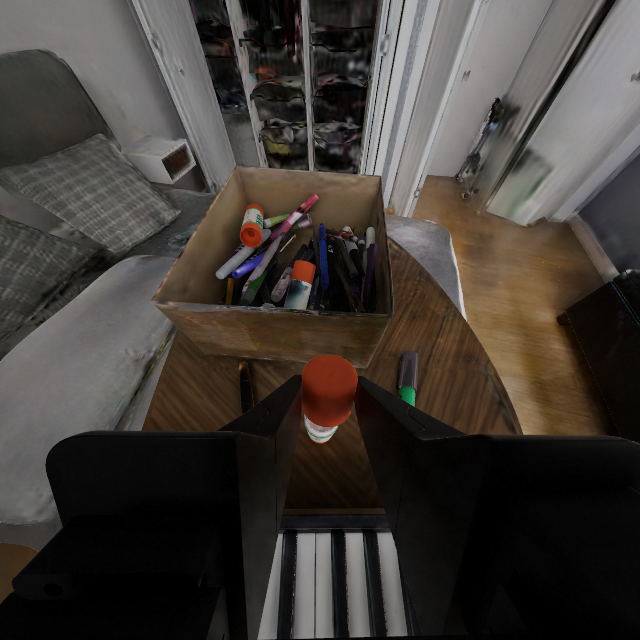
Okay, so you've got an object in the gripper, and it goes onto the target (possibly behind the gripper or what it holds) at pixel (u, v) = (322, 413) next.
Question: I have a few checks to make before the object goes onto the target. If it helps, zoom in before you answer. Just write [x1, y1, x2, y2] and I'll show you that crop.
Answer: [270, 350, 380, 460]
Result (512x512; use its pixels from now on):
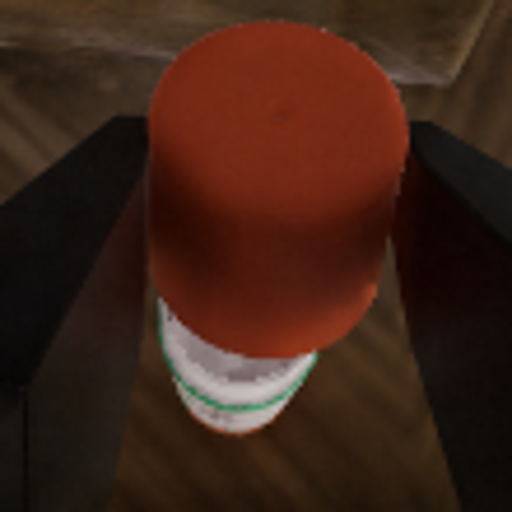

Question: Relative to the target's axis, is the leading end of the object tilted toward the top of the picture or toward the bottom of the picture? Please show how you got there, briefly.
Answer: Leading end at (265, 244)
20 mm back along its center line: (276, 130)
If it were straight, that would be at (272, 201)
The difference has a component of 74.3 px toward the top of the picture
At about 10.44 px/mm, that's 74.3 / 10.44 = 7.1 mm
Its back end leans asin(7.1 / 20) = 21° that way, so its leading end points toward the bottom of the picture
=> Down

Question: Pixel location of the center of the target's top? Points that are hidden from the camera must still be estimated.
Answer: (242, 295)

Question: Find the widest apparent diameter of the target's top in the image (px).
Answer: 179 px

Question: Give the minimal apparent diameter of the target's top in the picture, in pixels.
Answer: 165 px

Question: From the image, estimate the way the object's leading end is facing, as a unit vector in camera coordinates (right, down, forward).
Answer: [-0.04, 0.80, 0.60]

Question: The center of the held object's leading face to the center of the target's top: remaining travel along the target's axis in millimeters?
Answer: Unclear when looking along the axis: probably 19 to 36 mm. A side view would settle it.
